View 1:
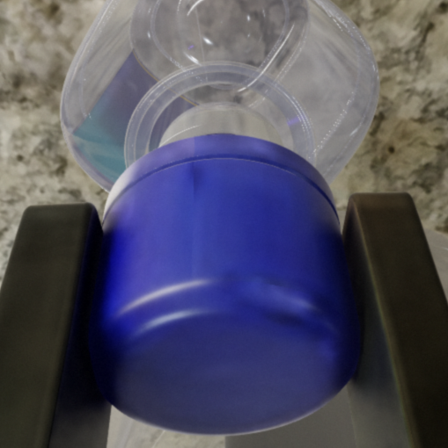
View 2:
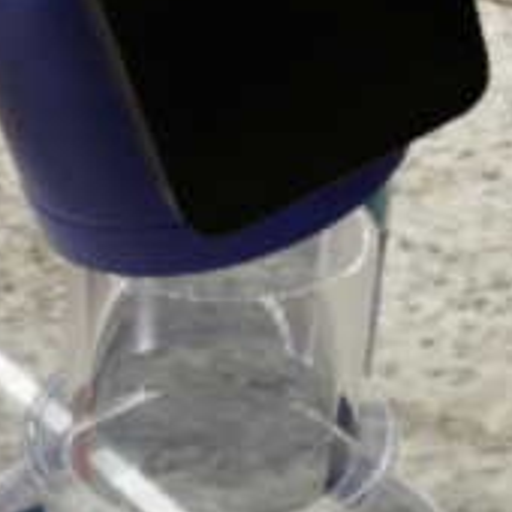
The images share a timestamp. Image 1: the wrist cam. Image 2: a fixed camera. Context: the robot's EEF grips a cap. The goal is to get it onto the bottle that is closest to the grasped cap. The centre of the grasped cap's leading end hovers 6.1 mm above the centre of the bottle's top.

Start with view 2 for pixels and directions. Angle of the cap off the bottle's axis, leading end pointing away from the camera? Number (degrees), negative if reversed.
+7
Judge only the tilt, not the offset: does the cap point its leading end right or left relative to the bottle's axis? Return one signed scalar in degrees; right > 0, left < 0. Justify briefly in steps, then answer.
Leading end at (223, 157)
10 mm back along its center line: (187, 42)
If it were straight, that would be at (225, 32)
The difference has a component of 38.0 px left
At about 13.35 px/mm, that's 38.0 / 13.35 = 2.8 mm
Its rear end leans asin(2.8 / 10) = 16° that way, so its leading end points right
Answer: +16
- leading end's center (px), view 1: (221, 224)
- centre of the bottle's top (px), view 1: (222, 204)
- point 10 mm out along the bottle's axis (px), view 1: (222, 238)
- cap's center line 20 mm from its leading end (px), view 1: (224, 354)
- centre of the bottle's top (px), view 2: (222, 228)
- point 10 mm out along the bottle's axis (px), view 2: (226, 109)
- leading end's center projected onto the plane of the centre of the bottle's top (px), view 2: (221, 228)
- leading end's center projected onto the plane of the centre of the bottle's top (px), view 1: (221, 205)
